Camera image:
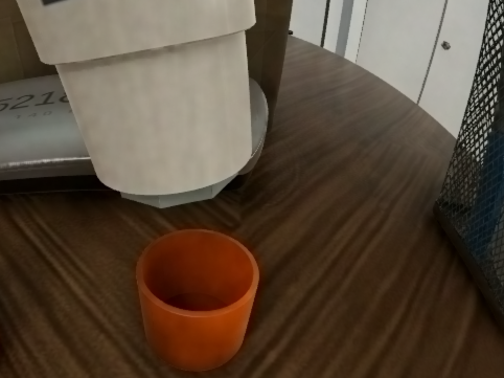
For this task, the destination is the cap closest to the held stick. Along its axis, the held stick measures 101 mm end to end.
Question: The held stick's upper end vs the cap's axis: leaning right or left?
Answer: Left
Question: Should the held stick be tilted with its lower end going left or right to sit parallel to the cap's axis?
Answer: Left
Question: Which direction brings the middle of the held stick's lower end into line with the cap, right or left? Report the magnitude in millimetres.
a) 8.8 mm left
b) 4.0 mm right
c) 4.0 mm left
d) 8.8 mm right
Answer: b
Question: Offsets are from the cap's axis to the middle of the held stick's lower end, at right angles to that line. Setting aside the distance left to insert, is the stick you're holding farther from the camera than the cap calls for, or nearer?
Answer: Nearer
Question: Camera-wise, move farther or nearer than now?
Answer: Farther
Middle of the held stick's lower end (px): (176, 172)
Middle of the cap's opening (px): (197, 267)
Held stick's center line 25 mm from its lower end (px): (142, 17)
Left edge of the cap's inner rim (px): (141, 266)
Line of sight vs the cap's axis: 44.3°
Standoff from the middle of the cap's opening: 26.7 mm
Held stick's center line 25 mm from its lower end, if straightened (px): (170, 14)
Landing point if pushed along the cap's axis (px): (178, 283)
